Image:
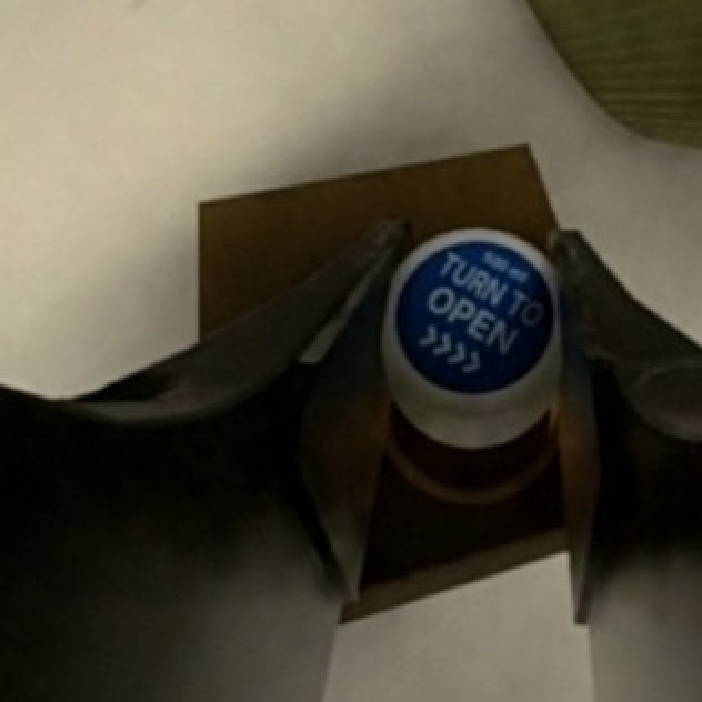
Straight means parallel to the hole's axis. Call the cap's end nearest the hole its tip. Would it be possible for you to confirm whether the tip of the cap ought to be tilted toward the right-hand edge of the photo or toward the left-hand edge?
It ought to be tilted toward the left-hand edge.
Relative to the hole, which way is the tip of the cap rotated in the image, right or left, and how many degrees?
Right, 3 degrees
